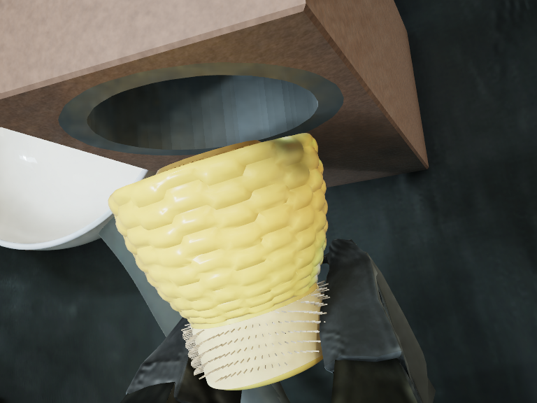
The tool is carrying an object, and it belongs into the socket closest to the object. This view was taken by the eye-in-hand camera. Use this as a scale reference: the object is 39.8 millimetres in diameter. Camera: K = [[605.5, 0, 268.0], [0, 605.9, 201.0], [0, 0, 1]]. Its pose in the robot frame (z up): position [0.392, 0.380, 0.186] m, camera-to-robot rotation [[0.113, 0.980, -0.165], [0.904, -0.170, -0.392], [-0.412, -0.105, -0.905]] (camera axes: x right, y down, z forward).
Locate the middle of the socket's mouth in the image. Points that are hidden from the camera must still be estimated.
(205, 118)
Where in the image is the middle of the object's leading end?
(208, 155)
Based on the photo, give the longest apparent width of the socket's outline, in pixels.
231 px
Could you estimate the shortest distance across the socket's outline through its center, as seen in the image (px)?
72 px
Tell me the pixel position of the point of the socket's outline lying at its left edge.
(88, 128)
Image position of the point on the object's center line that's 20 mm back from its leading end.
(240, 258)
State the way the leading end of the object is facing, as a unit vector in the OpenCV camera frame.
[-0.30, -0.95, -0.03]
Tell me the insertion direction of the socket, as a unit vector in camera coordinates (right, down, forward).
[-0.11, -0.98, 0.16]
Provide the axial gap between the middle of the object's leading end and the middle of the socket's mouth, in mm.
6 mm
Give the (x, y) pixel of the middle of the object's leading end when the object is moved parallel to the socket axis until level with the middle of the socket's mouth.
(204, 123)
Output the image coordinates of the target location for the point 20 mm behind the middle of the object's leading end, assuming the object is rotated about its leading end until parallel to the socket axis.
(218, 263)
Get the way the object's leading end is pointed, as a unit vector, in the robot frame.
[-0.96, -0.09, 0.25]
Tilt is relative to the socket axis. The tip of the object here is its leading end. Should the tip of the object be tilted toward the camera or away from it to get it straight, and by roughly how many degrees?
Away from the camera, 10°
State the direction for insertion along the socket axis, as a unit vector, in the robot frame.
[-1.00, 0.00, 0.00]
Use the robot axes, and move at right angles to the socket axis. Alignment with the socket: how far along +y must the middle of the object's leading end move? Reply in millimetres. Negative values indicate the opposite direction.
+1
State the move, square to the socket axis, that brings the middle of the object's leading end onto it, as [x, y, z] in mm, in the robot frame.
[0.0, 1.3, 2.1]
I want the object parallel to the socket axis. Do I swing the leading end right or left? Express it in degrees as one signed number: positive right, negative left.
+12
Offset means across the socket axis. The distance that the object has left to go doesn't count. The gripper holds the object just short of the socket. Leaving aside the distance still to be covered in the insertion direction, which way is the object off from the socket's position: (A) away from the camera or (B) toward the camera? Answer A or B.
A
